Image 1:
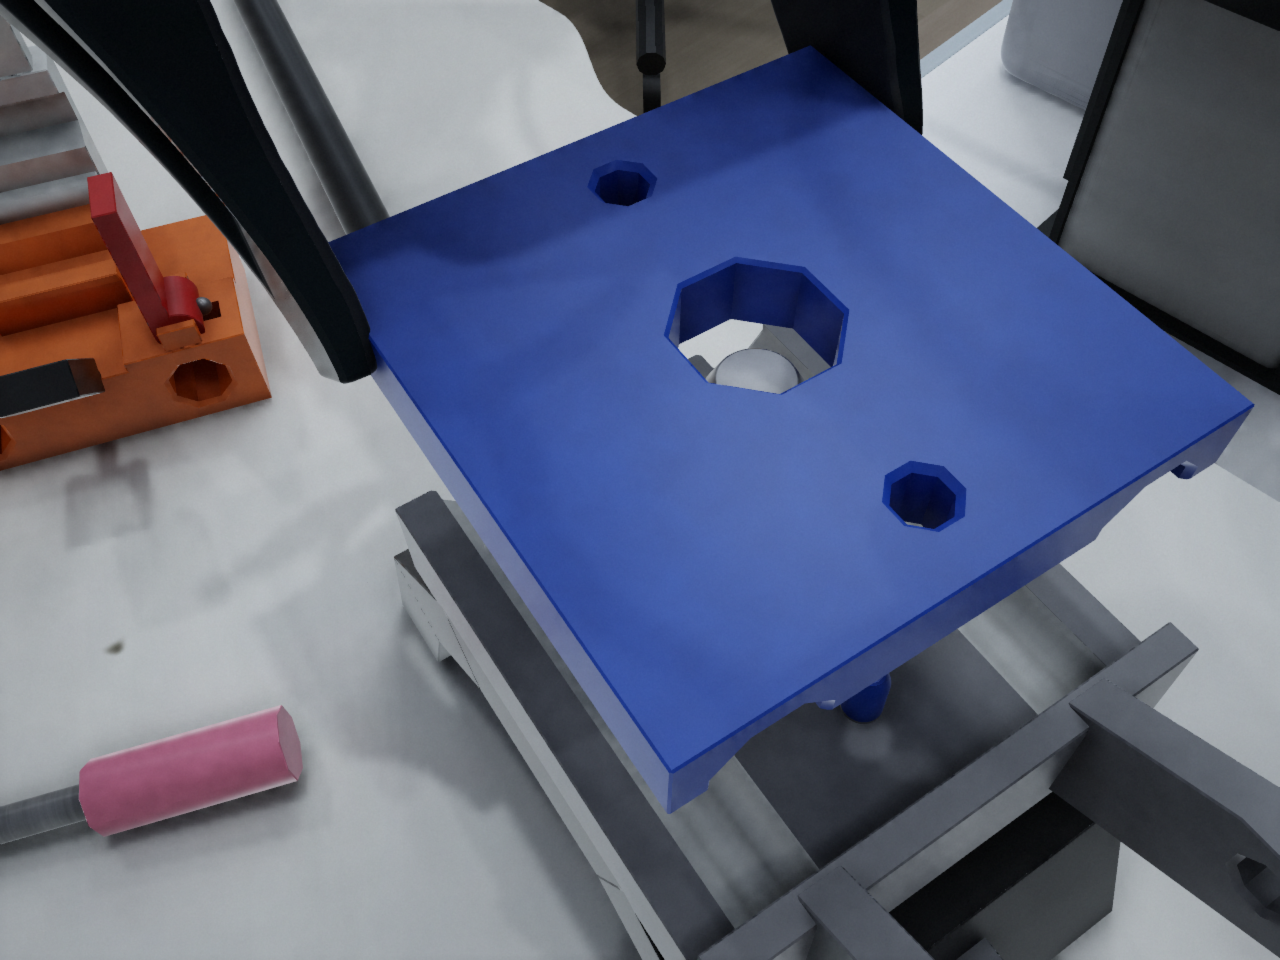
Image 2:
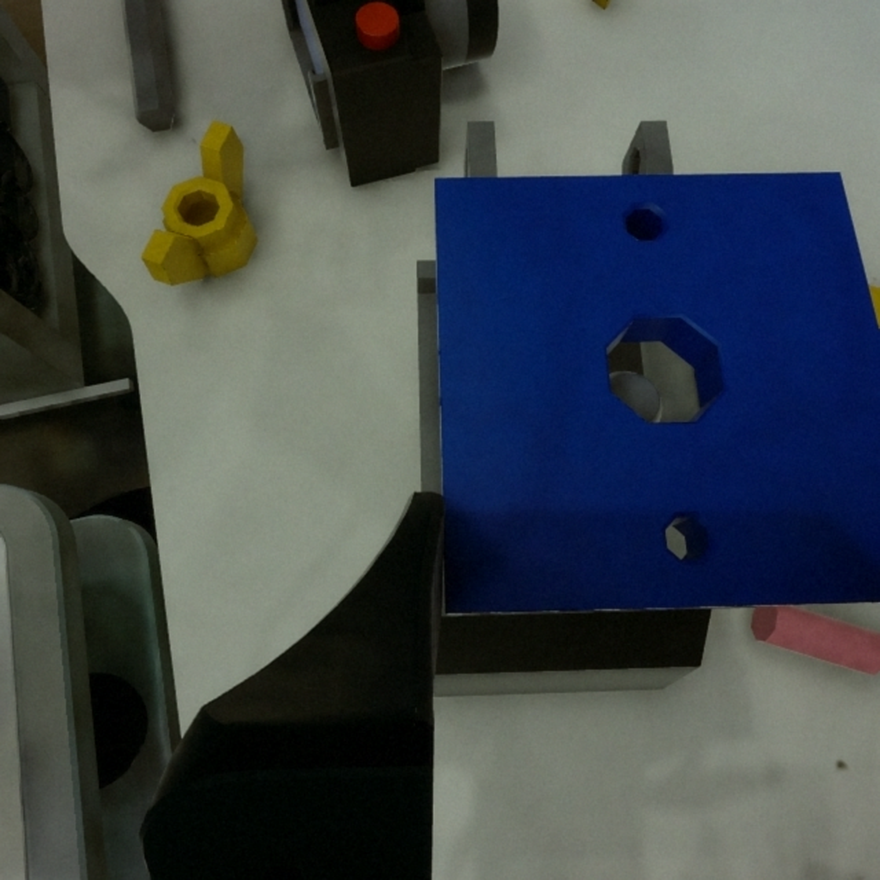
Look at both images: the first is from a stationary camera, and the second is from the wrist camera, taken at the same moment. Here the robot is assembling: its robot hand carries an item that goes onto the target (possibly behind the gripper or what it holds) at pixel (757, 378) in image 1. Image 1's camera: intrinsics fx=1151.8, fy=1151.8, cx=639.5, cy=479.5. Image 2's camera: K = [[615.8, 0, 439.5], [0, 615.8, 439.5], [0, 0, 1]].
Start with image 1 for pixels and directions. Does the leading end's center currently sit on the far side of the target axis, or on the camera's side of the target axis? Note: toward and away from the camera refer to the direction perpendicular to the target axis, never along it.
camera's side
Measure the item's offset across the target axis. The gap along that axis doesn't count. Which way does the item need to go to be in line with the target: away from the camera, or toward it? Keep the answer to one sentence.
It needs to go away from the camera.
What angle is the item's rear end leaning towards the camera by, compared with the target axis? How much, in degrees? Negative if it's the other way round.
1
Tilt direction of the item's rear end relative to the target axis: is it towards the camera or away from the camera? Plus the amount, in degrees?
1 degree towards
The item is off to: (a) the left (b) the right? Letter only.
a
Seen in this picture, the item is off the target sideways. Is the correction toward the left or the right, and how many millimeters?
Toward the right, 1.0 mm
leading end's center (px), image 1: x=749, y=383
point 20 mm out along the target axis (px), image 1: x=766, y=275
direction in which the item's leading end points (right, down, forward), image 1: [0.00, 0.58, 0.81]
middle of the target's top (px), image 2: x=632, y=398
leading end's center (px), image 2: x=645, y=390
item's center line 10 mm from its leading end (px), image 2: x=661, y=372
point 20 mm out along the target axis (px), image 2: x=667, y=363
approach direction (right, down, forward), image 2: [-0.03, 0.26, 0.97]
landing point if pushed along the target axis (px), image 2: x=642, y=392
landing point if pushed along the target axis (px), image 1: x=749, y=391
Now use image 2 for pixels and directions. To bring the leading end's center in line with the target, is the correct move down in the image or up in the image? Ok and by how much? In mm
1.3 mm down
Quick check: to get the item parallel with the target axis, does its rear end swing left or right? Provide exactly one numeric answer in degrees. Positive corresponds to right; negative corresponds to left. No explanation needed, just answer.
1
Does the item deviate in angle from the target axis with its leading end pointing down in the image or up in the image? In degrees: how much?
1 degree down
